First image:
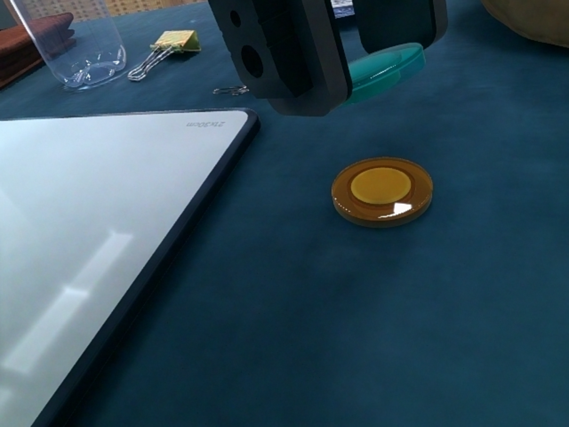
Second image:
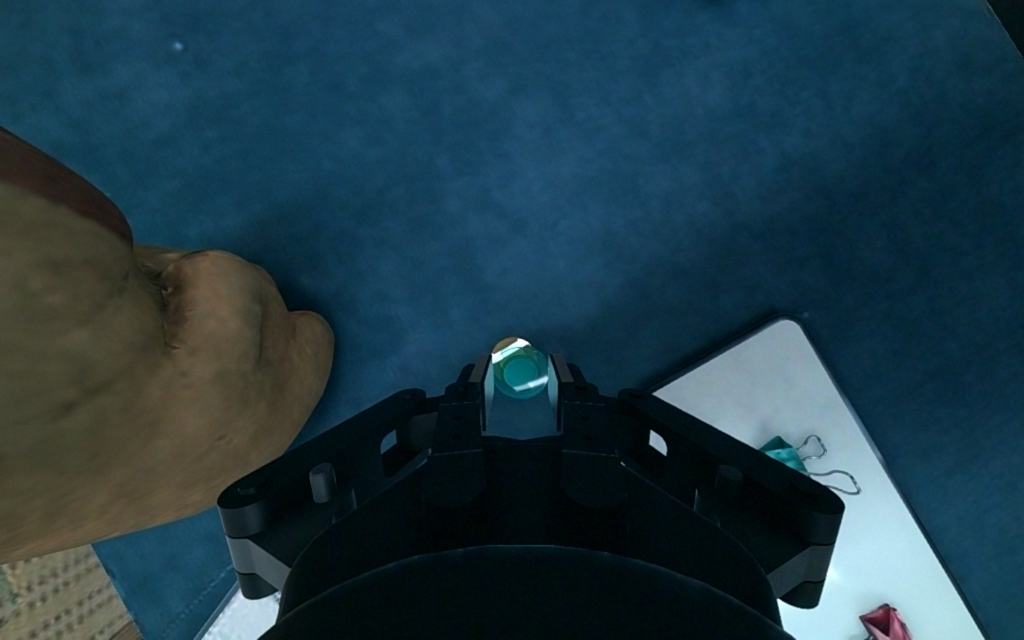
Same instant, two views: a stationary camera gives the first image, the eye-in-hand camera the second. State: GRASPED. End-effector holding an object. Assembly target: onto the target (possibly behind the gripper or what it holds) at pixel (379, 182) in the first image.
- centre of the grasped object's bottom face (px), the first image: (364, 90)
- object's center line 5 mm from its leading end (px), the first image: (358, 70)
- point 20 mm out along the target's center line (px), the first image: (377, 124)
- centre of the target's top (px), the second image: (513, 361)
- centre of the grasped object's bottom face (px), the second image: (520, 369)
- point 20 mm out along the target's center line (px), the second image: (512, 366)
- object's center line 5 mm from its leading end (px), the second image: (520, 373)
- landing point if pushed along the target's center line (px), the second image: (520, 360)
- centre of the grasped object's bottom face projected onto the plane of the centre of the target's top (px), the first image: (371, 190)
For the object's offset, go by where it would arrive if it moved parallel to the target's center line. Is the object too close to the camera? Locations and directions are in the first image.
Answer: Yes.
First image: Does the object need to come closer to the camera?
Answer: No.
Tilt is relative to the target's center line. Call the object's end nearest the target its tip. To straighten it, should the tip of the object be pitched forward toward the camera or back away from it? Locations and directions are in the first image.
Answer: The tip should be pitched back away from the camera.
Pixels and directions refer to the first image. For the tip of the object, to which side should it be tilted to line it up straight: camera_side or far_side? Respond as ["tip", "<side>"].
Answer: ["tip", "far_side"]
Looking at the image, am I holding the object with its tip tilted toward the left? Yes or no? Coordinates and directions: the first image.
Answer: No
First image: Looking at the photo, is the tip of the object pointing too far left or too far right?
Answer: It's pointing too far right.
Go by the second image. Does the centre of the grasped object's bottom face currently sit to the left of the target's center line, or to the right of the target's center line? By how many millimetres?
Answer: 4 mm right
